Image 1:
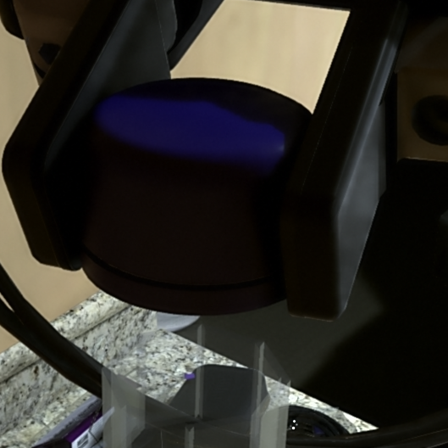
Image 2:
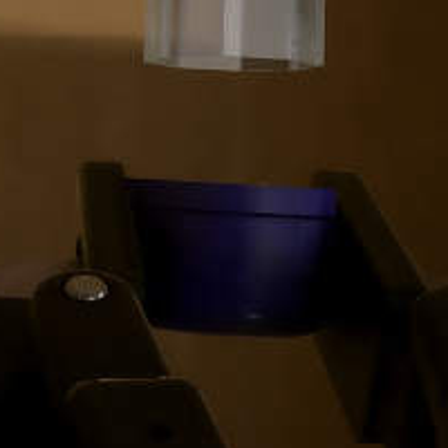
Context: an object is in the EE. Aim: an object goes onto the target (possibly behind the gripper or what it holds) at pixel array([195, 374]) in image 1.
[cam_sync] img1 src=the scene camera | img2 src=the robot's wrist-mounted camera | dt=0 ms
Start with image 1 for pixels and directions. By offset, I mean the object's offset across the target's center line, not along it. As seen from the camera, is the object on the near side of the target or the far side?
far
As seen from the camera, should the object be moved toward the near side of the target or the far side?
near
